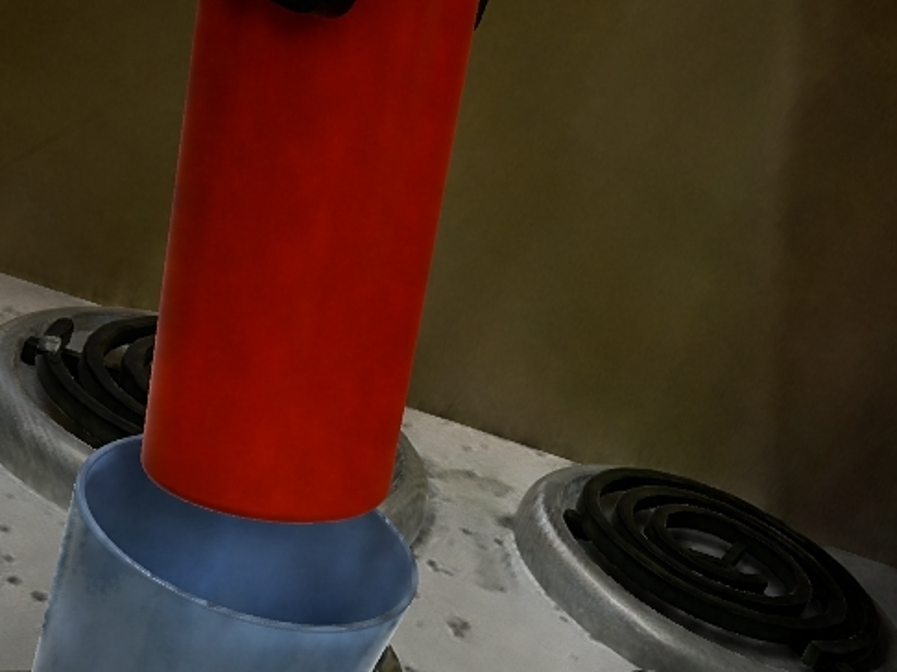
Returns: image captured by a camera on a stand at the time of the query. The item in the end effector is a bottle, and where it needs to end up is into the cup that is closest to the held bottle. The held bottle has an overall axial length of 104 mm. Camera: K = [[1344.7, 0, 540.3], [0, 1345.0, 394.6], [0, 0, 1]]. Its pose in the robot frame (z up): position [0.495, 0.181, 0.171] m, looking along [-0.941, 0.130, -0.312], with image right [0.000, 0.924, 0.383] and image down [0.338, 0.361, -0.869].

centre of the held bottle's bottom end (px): (266, 480)
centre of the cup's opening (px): (254, 524)
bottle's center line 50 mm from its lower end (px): (323, 111)
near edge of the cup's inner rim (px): (223, 608)
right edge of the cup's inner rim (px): (411, 579)
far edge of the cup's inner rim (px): (279, 458)
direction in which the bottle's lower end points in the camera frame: [-0.19, 0.95, 0.24]
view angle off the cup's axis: 62°
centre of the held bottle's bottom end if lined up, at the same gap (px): (271, 480)
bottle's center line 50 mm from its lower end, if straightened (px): (395, 138)
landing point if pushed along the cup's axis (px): (249, 524)
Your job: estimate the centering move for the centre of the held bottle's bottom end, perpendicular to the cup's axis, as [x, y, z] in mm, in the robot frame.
[-0.5, 0.6, 0.0]
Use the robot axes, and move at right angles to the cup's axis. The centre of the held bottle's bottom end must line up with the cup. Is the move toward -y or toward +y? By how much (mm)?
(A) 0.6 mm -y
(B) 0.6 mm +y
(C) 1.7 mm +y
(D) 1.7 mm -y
B
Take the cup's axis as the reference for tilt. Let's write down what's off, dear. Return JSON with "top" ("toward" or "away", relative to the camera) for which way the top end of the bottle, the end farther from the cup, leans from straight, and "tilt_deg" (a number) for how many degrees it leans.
{"top": "away", "tilt_deg": 6}
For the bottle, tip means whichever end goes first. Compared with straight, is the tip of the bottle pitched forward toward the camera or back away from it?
The tip is pitched forward toward the camera.
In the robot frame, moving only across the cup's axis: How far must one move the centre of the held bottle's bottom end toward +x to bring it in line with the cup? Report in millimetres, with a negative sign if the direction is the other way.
-0.5
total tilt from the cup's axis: 13°
